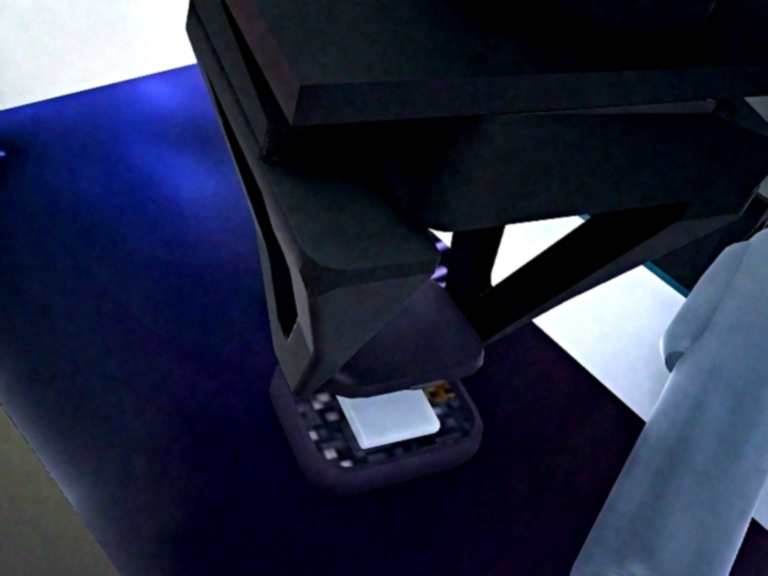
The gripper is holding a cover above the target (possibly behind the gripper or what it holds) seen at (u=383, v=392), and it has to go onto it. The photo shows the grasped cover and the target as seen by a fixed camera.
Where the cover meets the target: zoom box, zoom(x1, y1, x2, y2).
zoom(200, 160, 540, 500)
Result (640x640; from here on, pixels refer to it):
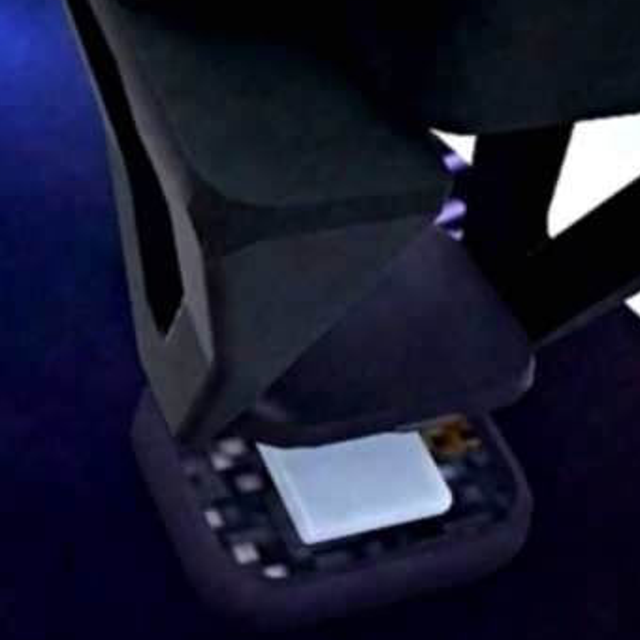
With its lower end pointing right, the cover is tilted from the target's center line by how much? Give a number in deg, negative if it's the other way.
2.7
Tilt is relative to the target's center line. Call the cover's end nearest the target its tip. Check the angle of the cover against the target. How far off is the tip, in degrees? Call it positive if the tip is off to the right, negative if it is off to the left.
+2.7°
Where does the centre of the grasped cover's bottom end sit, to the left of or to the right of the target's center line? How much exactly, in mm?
left, 4.4 mm
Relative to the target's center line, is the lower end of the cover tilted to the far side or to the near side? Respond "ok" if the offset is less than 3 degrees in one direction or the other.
near side
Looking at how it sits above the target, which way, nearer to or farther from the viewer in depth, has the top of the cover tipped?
Away from the viewer
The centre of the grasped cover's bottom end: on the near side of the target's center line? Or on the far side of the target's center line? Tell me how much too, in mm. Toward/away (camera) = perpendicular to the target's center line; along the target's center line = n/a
far side, 7.6 mm
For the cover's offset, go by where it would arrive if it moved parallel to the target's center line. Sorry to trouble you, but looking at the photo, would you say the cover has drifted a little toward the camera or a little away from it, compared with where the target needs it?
away
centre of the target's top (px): (344, 437)
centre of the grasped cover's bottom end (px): (341, 330)
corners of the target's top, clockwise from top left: (233, 377), (378, 351), (459, 498), (307, 532)
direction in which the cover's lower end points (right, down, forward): [-0.18, 0.77, 0.61]
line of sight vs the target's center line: 41.7 degrees
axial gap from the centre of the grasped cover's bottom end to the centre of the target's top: 9.8 mm
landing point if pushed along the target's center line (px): (325, 383)
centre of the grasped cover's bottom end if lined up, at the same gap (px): (362, 384)
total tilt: 5.3 degrees
